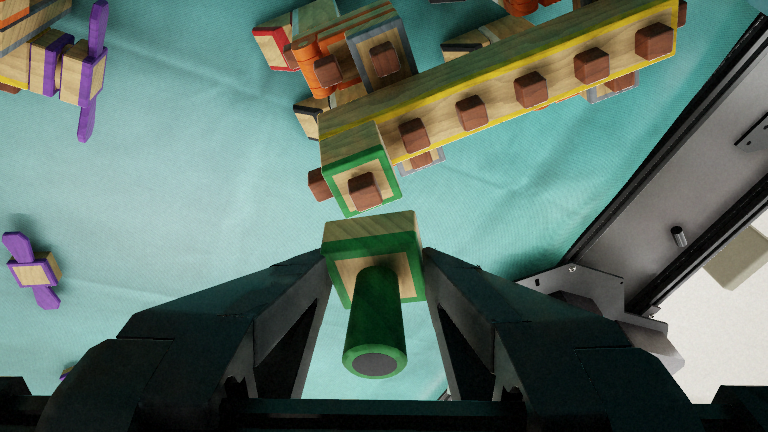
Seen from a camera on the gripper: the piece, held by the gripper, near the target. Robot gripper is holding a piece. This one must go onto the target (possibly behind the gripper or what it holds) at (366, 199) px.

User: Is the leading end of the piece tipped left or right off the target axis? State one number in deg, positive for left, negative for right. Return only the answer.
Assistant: -10
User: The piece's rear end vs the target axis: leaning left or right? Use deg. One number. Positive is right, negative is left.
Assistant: -10
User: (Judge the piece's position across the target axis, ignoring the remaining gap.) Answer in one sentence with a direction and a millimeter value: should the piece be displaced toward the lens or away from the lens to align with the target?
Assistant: It should be displaced 15 mm away from the lens.
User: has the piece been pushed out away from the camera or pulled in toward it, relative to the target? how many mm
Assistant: pulled in toward the camera, 15 mm
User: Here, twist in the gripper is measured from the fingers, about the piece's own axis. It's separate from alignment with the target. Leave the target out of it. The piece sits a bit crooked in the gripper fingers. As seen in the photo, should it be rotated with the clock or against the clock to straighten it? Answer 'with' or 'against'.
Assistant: with
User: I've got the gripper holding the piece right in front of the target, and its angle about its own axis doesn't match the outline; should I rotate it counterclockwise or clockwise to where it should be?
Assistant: Rotate it 8° counterclockwise.
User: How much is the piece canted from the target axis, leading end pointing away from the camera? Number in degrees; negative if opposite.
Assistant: -4
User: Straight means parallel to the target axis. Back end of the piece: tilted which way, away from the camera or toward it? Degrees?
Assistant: Away from the camera, 4°
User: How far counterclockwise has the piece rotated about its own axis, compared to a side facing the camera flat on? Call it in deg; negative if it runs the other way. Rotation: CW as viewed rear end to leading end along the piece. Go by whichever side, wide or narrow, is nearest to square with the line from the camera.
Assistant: +13
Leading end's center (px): (378, 245)
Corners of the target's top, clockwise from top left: (348, 194), (374, 184), (383, 204), (358, 214)
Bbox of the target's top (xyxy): [348, 184, 383, 214]
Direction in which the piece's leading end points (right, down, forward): [0.01, -0.68, 0.73]
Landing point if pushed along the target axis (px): (362, 172)
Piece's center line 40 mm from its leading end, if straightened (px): (397, 334)
